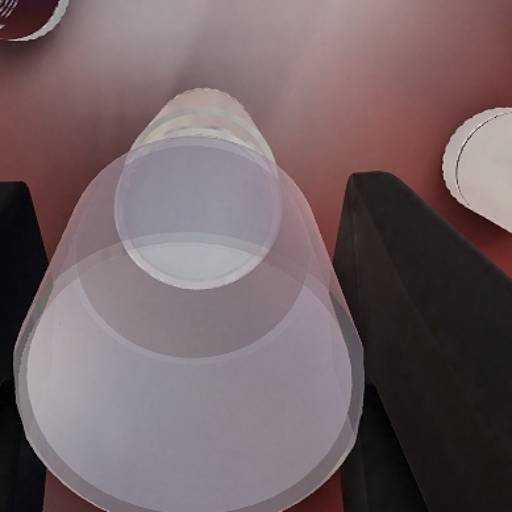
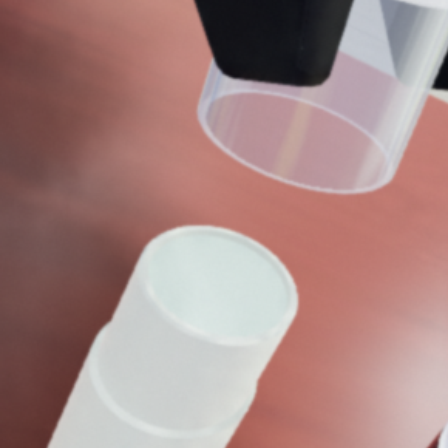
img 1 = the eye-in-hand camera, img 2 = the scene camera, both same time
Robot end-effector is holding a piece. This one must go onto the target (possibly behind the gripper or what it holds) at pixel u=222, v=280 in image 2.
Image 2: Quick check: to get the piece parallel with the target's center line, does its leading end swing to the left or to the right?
left

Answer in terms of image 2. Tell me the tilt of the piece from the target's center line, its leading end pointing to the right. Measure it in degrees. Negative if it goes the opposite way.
7

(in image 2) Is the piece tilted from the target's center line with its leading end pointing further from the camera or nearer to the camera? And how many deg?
nearer, 6°
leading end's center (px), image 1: [190, 259]
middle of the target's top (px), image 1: [197, 210]
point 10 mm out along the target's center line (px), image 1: [195, 226]
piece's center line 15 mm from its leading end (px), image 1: [187, 333]
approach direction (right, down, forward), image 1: [0.12, -0.29, 0.95]
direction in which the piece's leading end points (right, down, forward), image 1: [0.10, -0.43, 0.89]
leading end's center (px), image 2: [300, 138]
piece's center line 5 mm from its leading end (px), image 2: [313, 103]
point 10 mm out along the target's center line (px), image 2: [249, 229]
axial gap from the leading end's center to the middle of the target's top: 26.3 mm
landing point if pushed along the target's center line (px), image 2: [225, 281]
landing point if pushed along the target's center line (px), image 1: [195, 207]
